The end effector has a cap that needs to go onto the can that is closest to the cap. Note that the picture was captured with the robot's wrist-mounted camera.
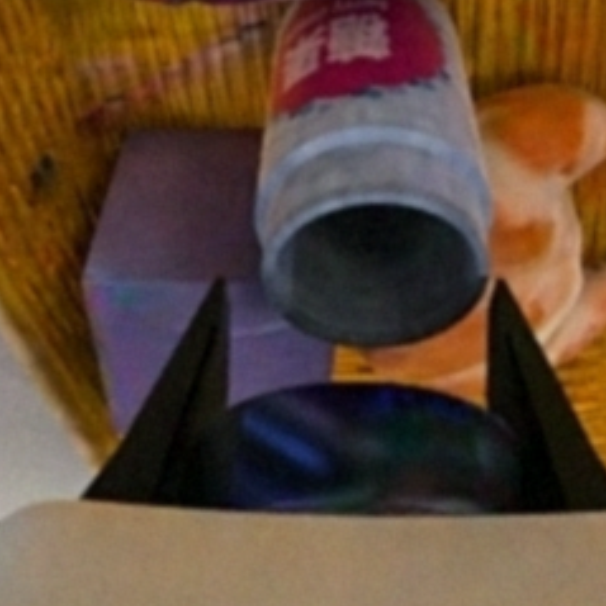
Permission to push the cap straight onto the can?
Not yet. Swing the cap's back end 4° closer to the camera, pivoting on its leading end. Move the cap 3.6 mm right and 5.6 mm closer to the camera. Then guide it straight on.
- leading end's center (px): (357, 461)
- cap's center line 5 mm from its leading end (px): (356, 490)
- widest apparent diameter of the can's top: 230 px
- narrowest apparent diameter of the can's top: 156 px
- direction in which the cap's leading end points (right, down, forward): [0.04, -0.73, 0.68]
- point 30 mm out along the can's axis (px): (380, 425)
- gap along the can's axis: 33.0 mm
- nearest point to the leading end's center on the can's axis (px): (381, 442)
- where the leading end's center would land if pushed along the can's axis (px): (356, 300)
